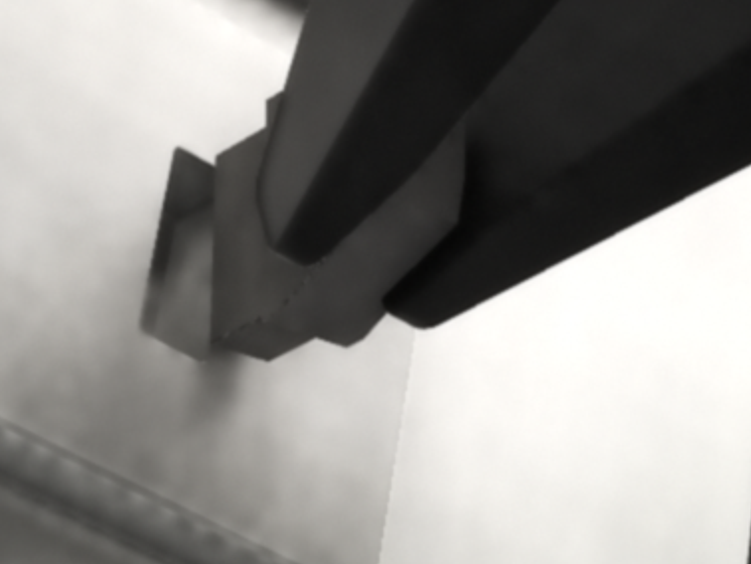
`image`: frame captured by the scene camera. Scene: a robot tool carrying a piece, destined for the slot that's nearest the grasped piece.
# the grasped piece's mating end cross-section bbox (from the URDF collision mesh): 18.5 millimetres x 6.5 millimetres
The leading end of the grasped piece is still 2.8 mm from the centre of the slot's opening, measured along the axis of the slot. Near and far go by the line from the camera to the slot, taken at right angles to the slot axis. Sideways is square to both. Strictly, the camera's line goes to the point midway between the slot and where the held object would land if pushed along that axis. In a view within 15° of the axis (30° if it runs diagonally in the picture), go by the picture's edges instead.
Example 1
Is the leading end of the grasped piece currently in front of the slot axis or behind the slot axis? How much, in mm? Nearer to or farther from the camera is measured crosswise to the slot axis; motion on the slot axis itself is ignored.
3 mm behind

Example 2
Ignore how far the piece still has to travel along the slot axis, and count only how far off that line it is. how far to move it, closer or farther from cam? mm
closer, 3 mm
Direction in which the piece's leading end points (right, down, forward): [-0.60, 0.29, 0.74]
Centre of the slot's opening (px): (191, 253)
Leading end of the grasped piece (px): (242, 258)
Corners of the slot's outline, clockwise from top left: (175, 144), (241, 181), (206, 364), (138, 329)
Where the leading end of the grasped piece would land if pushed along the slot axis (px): (223, 268)
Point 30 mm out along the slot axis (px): (401, 133)

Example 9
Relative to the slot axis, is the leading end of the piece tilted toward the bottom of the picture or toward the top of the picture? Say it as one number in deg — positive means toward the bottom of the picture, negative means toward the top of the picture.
-1
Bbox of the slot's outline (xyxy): [138, 144, 241, 364]
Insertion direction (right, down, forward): [-0.60, 0.30, 0.74]

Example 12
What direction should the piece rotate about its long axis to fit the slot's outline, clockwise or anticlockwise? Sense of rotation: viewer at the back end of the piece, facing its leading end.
Clockwise
